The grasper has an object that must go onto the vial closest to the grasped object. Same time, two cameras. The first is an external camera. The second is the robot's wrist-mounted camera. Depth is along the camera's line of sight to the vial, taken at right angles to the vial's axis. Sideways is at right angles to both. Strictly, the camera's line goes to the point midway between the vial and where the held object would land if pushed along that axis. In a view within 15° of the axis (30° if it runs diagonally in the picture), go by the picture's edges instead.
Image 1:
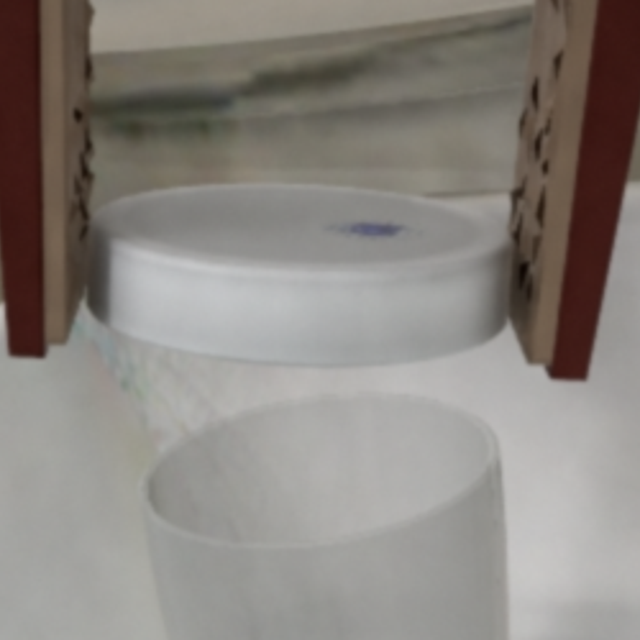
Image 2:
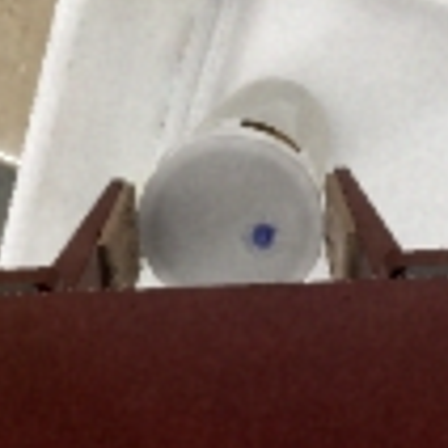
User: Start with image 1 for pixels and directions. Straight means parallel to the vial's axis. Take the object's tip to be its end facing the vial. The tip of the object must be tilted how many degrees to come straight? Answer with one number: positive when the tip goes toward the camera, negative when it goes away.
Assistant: -4°
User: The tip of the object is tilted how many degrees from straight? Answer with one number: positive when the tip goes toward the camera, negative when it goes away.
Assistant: +4°
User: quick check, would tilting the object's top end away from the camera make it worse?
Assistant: yes
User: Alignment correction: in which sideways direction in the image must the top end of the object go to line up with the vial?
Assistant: Left
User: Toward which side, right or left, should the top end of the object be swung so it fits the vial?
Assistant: left
